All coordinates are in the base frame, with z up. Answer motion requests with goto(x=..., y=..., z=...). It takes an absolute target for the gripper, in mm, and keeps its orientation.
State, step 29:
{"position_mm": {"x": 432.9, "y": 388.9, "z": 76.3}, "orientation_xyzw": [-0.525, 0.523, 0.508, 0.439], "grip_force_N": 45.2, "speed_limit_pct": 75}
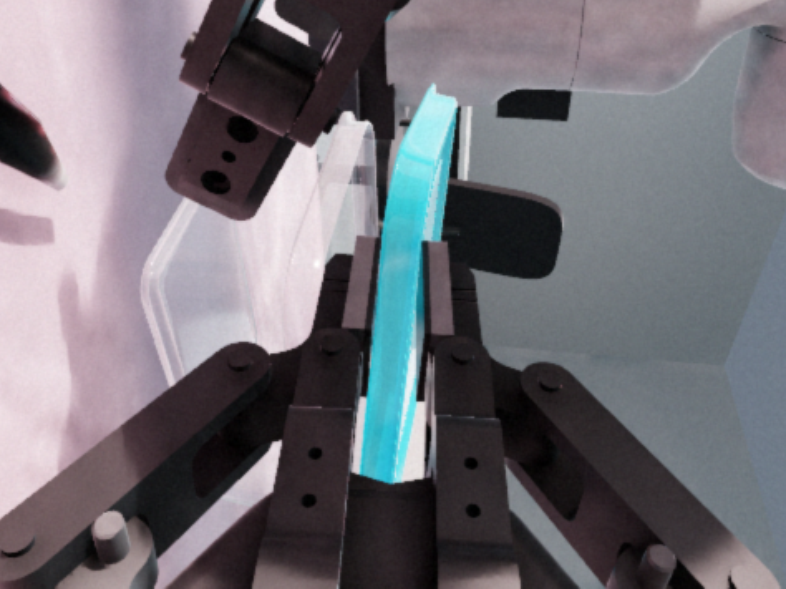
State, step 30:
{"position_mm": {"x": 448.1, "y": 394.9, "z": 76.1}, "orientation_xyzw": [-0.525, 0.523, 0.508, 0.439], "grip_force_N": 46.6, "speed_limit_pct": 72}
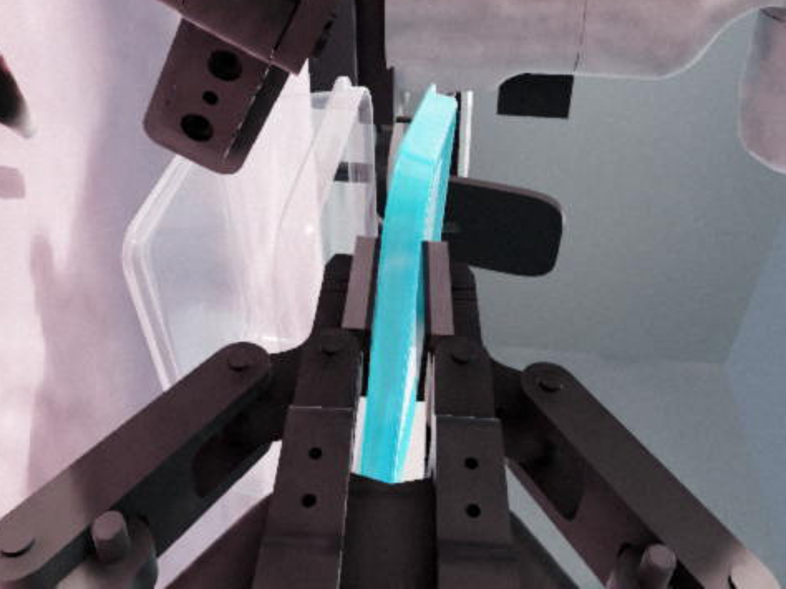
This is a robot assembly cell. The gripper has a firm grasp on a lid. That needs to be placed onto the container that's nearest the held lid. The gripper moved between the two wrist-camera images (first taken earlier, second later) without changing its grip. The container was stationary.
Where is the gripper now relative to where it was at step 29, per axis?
{"x": 15.2, "y": 6.0, "z": -0.2}
